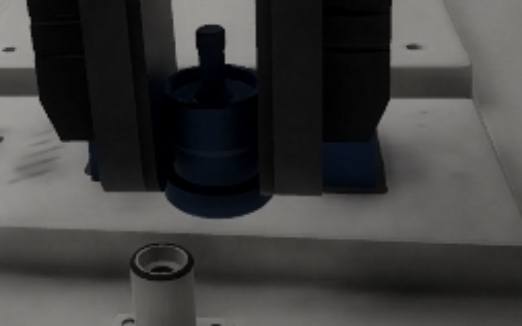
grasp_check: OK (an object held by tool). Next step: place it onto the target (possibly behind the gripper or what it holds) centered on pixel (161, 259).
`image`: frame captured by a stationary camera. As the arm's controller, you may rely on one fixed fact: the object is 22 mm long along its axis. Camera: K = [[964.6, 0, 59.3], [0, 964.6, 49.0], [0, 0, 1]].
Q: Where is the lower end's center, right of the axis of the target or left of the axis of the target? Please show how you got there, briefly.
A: Lower end at x=219, y=190, target at x=161, y=259
Gap along the axis ≈ 11.2 mm
Pushed straight on, it lands at x=222, y=267
Its miss has a component of 60.5 px right
Scale that way ≈ 7.77 px/mm
Offset = 60.5 / 7.77 = 7.8 mm
=> Right
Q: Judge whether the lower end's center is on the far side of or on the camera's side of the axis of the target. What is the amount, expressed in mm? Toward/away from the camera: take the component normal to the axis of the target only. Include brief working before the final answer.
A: Lower end at x=219, y=190, target at x=161, y=259
Gap along the axis ≈ 11.2 mm
Pushed straight on, it lands at x=222, y=267
Its miss has a component of 9.9 px towards the camera
Scale that way ≈ 4.41 px/mm
Offset = 9.9 / 4.41 = 2.2 mm
=> 2.2 mm to the camera's side
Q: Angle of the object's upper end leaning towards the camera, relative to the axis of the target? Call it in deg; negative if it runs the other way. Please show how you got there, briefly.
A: If it were straight, the object would be seen about 60° from end-on
It's seen about 59° from end-on
Its upper end leans 60 - 59 = 1° towards the camera, so its lower end points away from the camera
=> +1
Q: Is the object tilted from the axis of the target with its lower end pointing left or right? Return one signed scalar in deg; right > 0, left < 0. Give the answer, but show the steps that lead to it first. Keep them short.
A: Lower end at x=219, y=190
20 mm back along its center line: x=210, y=41
If it were straight, that would be at x=213, y=40
The difference has a component of 3.3 px left
At about 8.69 px/mm, that's 3.3 / 8.69 = 0.4 mm
Its upper end leans asin(0.4 / 20) = 1° that way, so its lower end points right
=> +1
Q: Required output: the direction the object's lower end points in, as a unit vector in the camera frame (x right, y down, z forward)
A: [0.11, 0.92, 0.37]
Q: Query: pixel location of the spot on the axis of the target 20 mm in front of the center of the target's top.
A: x=152, y=121
